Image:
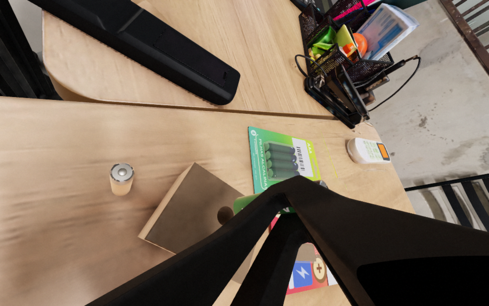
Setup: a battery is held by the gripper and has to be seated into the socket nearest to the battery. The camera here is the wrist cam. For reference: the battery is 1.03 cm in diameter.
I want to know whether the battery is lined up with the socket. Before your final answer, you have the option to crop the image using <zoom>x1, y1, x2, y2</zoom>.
<zoom>180, 160, 280, 260</zoom>
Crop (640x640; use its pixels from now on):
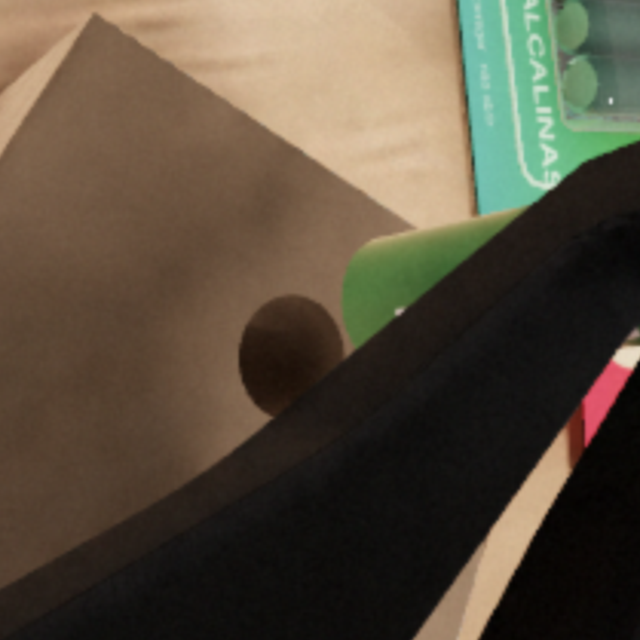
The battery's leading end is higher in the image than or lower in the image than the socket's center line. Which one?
higher
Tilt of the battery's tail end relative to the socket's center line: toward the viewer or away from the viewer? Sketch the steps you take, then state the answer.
Leading end at [384, 305]
10 mm back along its center line: [479, 289]
If it were straight, that would be at [457, 292]
The difference has a component of 23.6 px away from the viewer
At about 10.91 px/mm, that's 23.6 / 10.91 = 2.2 mm
Its tail end leans asin(2.2 / 10) = 13° that way, so its leading end points toward the viewer
Final answer: away
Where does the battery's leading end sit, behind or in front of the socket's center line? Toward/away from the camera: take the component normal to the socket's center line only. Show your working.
Leading end at [384, 305], socket at [293, 356]
Gap along the axis ≈ 26.3 mm
Pushed straight in, it lands at [240, 330]
Its miss has a component of 49.7 px toward the viewer
Scale that way ≈ 9.2 px/mm
Offset = 49.7 / 9.2 = 5.4 mm
Final answer: in front
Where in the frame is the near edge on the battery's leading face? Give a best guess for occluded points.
[337, 311]
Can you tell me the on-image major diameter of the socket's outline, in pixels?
126 px
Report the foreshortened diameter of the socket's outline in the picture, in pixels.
105 px
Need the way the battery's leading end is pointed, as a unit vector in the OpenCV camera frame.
[-0.72, 0.31, 0.62]
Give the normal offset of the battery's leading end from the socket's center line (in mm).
6.2 mm
